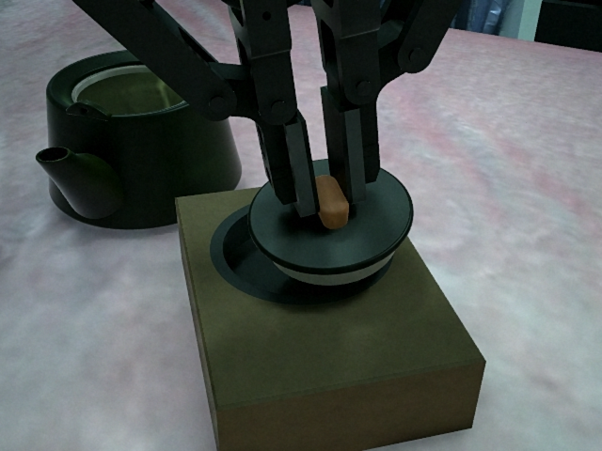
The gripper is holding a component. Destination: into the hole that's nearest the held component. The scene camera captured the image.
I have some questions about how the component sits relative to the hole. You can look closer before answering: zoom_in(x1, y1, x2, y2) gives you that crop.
zoom_in(210, 60, 580, 430)
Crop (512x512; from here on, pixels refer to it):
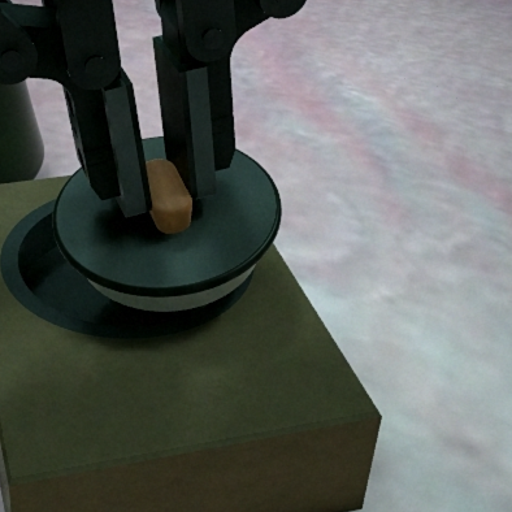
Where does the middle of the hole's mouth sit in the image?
(127, 254)
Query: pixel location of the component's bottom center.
(168, 243)
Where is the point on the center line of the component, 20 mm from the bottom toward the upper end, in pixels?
(163, 187)
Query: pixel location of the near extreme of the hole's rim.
(123, 325)
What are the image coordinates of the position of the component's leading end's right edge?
(261, 239)
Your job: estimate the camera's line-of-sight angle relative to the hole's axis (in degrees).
53°
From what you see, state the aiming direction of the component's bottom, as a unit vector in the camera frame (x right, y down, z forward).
[0.09, 0.72, 0.69]
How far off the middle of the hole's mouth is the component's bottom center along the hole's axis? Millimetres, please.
6.8 mm
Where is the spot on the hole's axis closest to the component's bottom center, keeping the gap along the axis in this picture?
(127, 234)
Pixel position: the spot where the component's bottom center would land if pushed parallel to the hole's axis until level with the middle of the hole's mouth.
(168, 264)
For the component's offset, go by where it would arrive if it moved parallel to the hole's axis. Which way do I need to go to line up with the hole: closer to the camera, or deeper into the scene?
Deeper into the scene.
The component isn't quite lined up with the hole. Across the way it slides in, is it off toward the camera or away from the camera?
toward
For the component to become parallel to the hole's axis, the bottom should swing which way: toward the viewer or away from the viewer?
toward
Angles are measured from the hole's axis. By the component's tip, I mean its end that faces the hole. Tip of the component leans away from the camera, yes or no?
Yes
